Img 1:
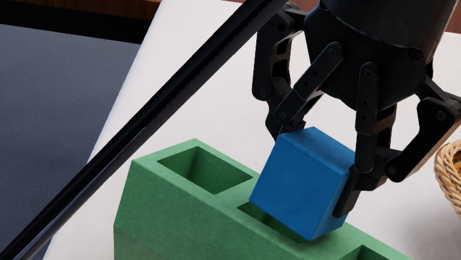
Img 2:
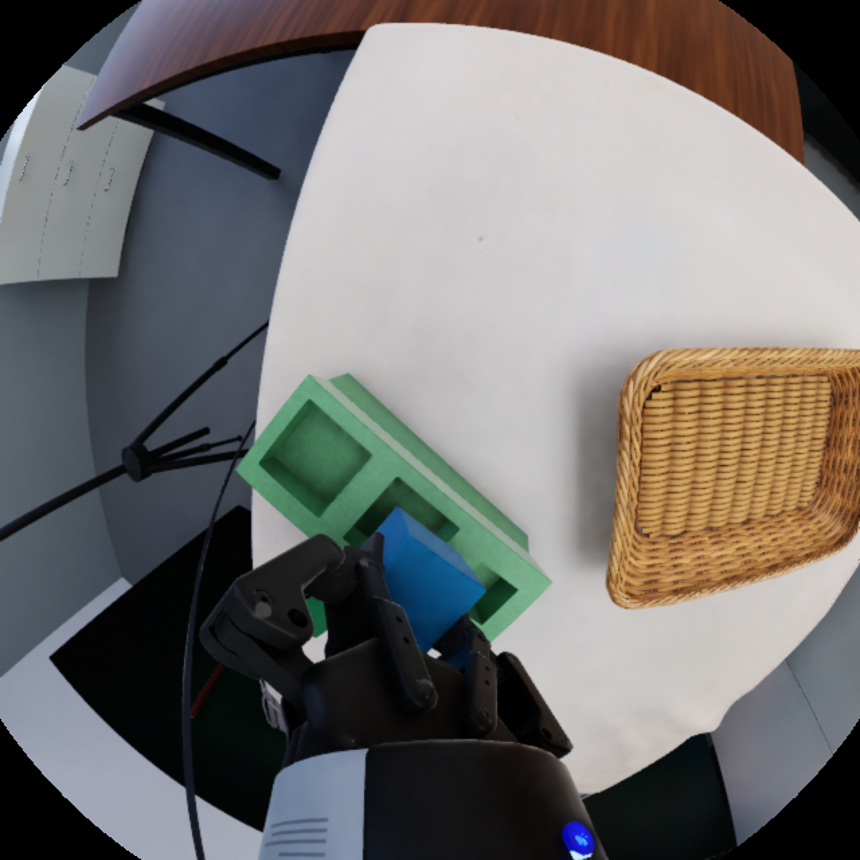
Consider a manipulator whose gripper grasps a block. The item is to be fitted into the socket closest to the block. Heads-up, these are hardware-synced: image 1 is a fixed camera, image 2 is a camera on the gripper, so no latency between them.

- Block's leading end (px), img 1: (295, 214)
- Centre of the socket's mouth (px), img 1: (286, 215)
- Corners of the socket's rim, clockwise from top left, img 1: (235, 207), (275, 189), (335, 223), (299, 244)
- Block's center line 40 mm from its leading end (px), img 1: (321, 161)
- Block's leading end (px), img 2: (401, 562)
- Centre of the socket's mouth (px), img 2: (401, 534)
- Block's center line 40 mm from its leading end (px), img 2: (411, 595)
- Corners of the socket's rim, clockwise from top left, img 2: (397, 475), (460, 528), (404, 586), (341, 537)
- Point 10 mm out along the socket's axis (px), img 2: (400, 540)
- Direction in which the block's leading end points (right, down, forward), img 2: [-0.19, -0.05, 0.98]
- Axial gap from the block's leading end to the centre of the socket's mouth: 9.2 mm
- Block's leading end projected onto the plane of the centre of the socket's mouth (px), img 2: (402, 555)
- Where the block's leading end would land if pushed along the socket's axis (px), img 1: (290, 226)
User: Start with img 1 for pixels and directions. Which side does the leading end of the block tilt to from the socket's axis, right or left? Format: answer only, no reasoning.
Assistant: Left
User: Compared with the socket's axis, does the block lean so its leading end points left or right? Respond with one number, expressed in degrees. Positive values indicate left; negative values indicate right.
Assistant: 6
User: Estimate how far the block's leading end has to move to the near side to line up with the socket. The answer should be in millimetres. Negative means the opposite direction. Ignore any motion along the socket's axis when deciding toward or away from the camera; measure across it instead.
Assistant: -13.3
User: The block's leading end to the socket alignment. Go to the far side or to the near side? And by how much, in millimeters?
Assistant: Far side, 13.3 mm
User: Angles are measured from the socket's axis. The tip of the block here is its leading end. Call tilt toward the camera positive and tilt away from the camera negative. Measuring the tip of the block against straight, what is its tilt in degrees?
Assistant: +4°
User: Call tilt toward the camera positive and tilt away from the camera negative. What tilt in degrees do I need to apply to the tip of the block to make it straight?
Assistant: -4°
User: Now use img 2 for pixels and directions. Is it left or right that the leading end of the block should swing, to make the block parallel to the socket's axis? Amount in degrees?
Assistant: Right, 7 degrees
